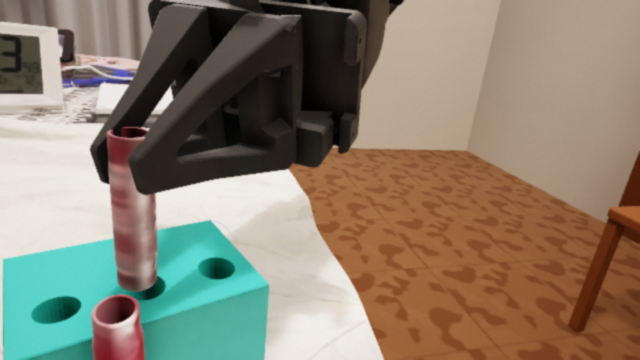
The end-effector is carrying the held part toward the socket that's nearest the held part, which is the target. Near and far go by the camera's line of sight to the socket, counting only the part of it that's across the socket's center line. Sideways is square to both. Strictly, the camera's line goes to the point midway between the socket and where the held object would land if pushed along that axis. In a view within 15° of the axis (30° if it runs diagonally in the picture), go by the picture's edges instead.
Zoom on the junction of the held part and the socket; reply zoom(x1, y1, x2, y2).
zoom(20, 140, 220, 340)
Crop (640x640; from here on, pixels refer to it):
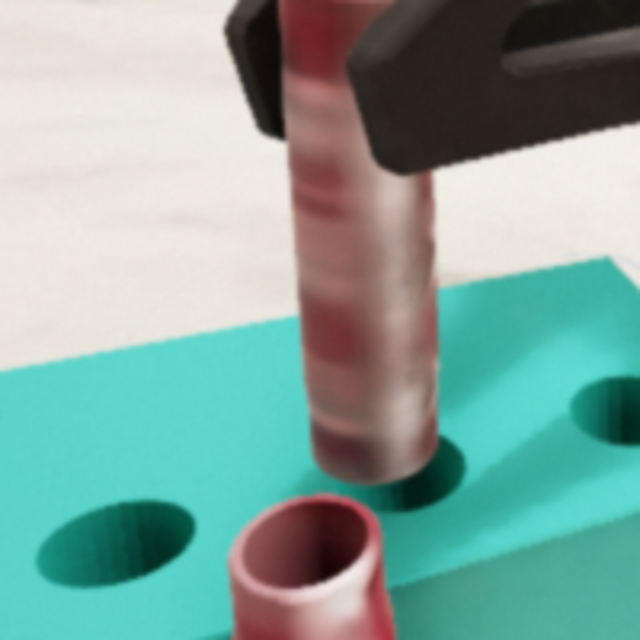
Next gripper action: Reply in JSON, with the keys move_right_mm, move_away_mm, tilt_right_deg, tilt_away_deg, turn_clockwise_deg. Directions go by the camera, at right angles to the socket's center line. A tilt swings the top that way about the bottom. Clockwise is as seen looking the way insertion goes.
{"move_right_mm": 2.4, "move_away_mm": 1.0, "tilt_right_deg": -1, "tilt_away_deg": 1, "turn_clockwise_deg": 0}
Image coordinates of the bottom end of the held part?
[376, 449]
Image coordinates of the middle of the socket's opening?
[399, 469]
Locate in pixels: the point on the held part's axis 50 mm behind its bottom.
[354, 41]
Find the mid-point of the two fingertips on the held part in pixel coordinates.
[309, 103]
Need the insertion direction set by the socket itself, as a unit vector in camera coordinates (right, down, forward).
[-0.10, 0.93, 0.35]
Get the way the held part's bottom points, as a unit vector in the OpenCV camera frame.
[-0.12, 0.92, 0.36]
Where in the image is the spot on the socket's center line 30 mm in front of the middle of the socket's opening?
[386, 240]
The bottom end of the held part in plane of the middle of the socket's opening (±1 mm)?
no
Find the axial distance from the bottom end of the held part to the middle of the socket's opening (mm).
3.9 mm
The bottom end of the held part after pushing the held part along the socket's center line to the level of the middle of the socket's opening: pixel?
[377, 477]
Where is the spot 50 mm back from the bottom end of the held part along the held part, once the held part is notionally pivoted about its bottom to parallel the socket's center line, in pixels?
[348, 37]
